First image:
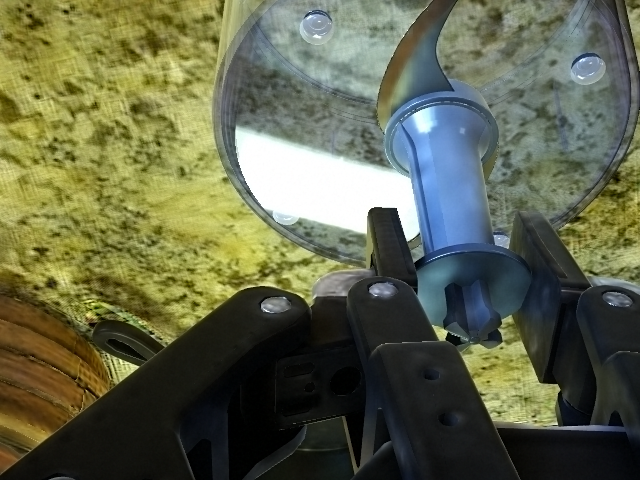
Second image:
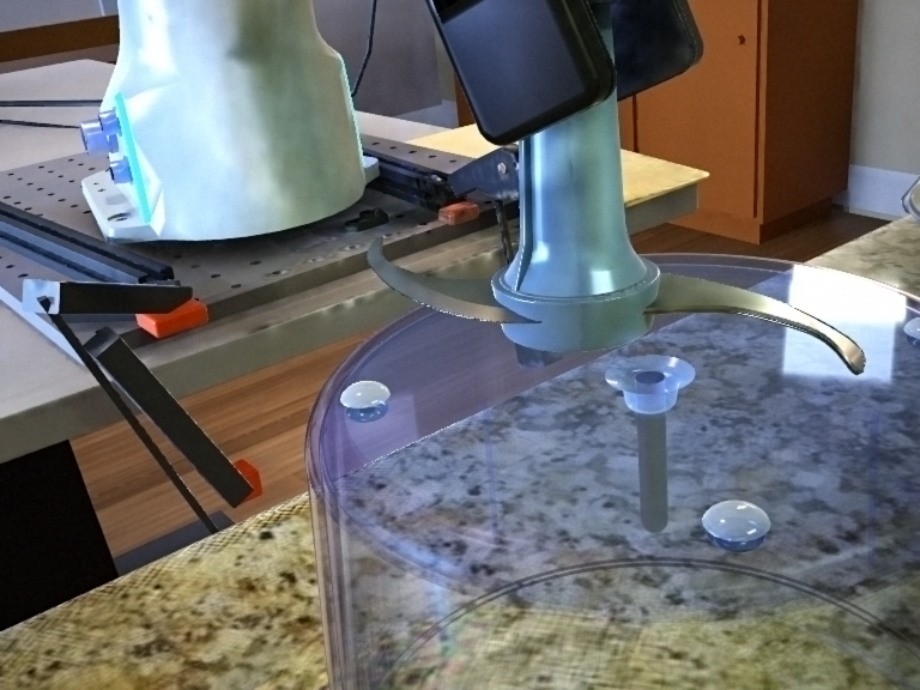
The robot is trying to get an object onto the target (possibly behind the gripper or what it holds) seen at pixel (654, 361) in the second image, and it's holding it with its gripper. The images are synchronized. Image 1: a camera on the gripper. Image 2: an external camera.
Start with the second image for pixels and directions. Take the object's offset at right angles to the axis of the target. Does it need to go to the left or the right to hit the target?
right
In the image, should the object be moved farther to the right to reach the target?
Yes
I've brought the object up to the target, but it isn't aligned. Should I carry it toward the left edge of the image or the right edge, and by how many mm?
The right edge, 12.7 mm
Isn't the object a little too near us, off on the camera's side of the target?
No
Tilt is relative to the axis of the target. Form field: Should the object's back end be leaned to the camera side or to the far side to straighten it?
The back end should be leaned 3° to the camera side.
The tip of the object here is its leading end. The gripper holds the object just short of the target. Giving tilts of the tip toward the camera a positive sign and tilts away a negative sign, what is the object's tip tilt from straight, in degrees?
+3°
